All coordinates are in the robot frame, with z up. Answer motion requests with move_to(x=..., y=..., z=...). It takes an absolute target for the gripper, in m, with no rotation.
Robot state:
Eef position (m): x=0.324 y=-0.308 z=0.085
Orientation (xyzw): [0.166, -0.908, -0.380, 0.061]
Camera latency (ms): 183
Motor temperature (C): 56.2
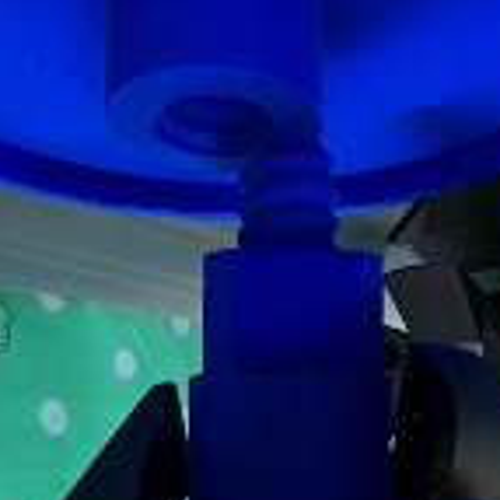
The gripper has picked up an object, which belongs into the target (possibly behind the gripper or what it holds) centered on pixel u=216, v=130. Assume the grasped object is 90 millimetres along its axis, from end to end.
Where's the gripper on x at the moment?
0.324
